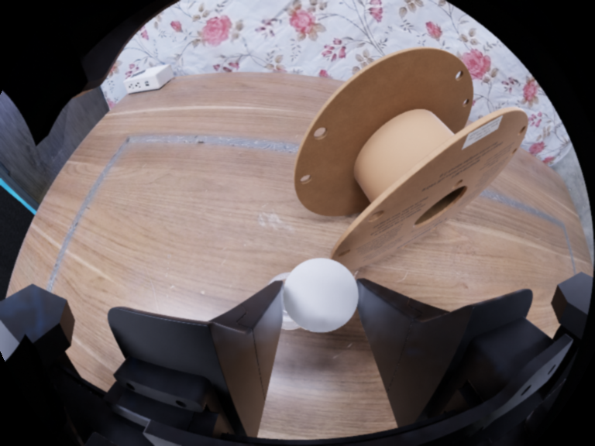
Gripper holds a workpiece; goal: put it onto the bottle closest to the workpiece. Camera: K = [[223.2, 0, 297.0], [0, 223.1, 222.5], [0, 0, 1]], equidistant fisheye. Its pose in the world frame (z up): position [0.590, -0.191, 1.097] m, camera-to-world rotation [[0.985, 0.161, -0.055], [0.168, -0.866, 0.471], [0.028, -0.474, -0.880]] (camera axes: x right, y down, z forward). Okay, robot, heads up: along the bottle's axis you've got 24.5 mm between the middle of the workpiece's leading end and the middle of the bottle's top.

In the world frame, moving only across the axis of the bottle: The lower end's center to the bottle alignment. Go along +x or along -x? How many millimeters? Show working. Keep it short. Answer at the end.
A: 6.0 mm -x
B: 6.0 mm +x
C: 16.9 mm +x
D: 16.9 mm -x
Move right ≈ -15.9 mm, along [0.99, 0.17, 0.00]
Move down in the image ≈ -6.6 mm, along [0.17, -0.99, 0.00]
x: -15.9 × 0.99 + -6.6 × 0.17 = -16.9 mm
Answer: D

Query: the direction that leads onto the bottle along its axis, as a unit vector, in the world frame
[0.00, 0.00, -1.00]

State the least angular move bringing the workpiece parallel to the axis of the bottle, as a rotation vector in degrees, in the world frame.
[-3, 1, 0]

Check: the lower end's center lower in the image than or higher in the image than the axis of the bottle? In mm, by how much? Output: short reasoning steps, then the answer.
Lower end at (317, 298), bottle at (289, 294)
Gap along the axis ≈ 24.5 mm
Pushed straight on, it lands at (313, 304)
Its miss has a component of 9.9 px down in the image
Scale that way ≈ 1.49 px/mm
Offset = 9.9 / 1.49 = 6.6 mm
Answer: Lower, 6.6 mm
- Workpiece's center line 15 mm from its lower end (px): (320, 295)
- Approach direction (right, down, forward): [-0.03, 0.47, 0.88]
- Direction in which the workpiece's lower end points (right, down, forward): [-0.01, 0.44, 0.90]
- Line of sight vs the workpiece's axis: 9 degrees
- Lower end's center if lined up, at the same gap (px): (288, 286)
